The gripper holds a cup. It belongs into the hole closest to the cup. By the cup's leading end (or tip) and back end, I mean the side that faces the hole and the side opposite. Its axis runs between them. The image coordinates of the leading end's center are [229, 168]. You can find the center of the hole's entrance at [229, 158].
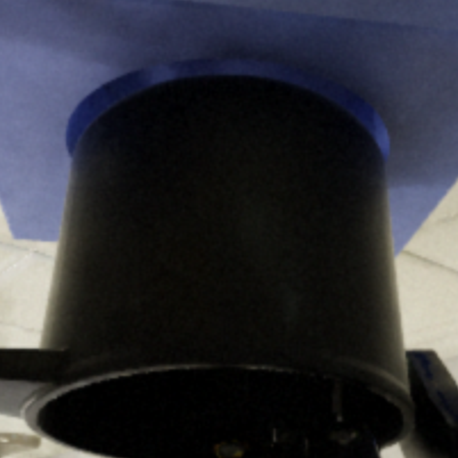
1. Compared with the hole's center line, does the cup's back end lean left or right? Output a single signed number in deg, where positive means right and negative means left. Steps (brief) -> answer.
Leading end at [229, 168]
50 mm back along its center line: [228, 373]
If it were straight, that would be at [225, 380]
The difference has a component of 2.6 px right
At about 4.83 px/mm, that's 2.6 / 4.83 = 0.5 mm
Its back end leans asin(0.5 / 50) = 1° that way, so its leading end points left
=> +1
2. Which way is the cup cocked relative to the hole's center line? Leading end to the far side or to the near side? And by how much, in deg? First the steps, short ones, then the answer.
If it were straight, the cup would be seen about 61° from end-on
It's seen about 55° from end-on
Its back end leans 61 - 55 = 6° to the near side, so its leading end points to the far side
=> 6 degrees to the far side
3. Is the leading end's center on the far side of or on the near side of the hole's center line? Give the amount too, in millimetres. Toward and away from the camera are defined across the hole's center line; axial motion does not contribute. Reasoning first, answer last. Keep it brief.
Leading end at [229, 168], hole at [229, 158]
Gap along the axis ≈ 3.2 mm
Pushed straight in, it lands at [229, 156]
Its miss has a component of 1.8 px to the near side
Scale that way ≈ 2.19 px/mm
Offset = 1.8 / 2.19 = 0.8 mm
=> 0.8 mm to the near side
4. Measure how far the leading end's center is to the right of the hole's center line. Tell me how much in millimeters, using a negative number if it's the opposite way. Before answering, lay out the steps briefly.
Leading end at [229, 168], hole at [229, 158]
Gap along the axis ≈ 3.2 mm
Pushed straight in, it lands at [229, 156]
Its miss has a component of 0.2 px right
Scale that way ≈ 4.32 px/mm
Offset = 0.2 / 4.32 = 0.0 mm
=> 0.0
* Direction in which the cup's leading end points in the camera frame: [-0.02, -0.92, 0.40]
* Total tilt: 6 degrees
